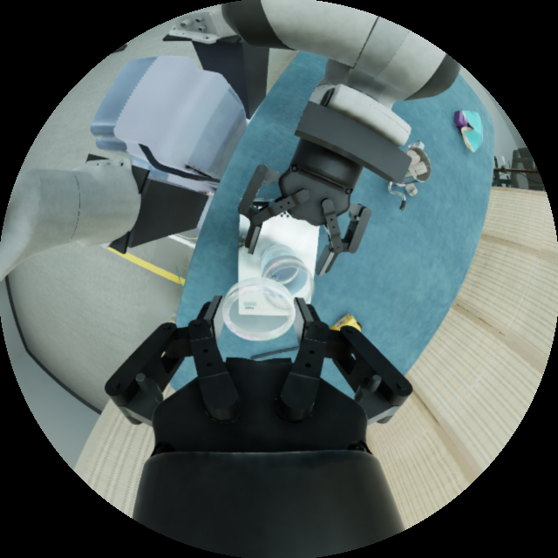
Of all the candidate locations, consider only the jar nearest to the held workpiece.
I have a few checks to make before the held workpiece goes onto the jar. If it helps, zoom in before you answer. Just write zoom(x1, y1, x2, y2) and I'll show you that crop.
zoom(170, 230, 340, 400)
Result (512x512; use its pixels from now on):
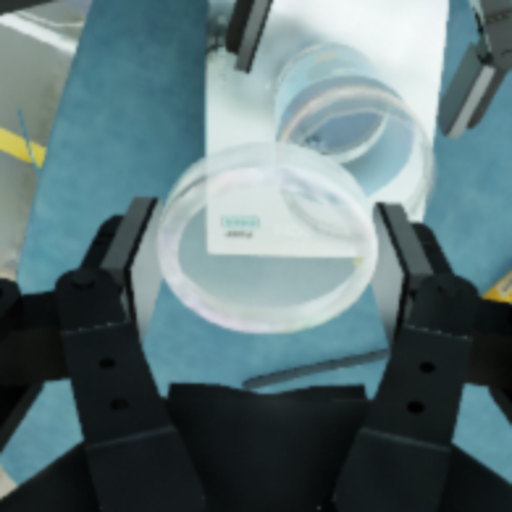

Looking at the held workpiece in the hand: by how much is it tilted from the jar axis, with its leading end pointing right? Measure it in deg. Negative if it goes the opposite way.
3

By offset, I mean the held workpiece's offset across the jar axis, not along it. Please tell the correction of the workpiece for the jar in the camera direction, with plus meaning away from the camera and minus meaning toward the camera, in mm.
+6.4 mm

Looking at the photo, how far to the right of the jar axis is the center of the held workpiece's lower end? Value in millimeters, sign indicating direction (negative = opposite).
-29.5

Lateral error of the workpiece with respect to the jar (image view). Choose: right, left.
Left

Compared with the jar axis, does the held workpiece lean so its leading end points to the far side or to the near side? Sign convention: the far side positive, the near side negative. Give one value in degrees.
-10

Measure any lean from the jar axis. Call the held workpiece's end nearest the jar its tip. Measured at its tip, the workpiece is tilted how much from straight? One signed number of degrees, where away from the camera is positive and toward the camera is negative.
-10°
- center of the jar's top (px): [360, 181]
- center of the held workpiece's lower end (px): [267, 234]
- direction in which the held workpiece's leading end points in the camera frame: [-0.07, -0.49, 0.87]
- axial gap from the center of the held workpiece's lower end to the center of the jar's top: 37.9 mm
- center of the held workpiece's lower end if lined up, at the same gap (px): [380, 235]
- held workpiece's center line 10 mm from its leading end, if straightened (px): [266, 252]
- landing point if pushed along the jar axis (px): [268, 179]
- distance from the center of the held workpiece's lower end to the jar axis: 30.1 mm
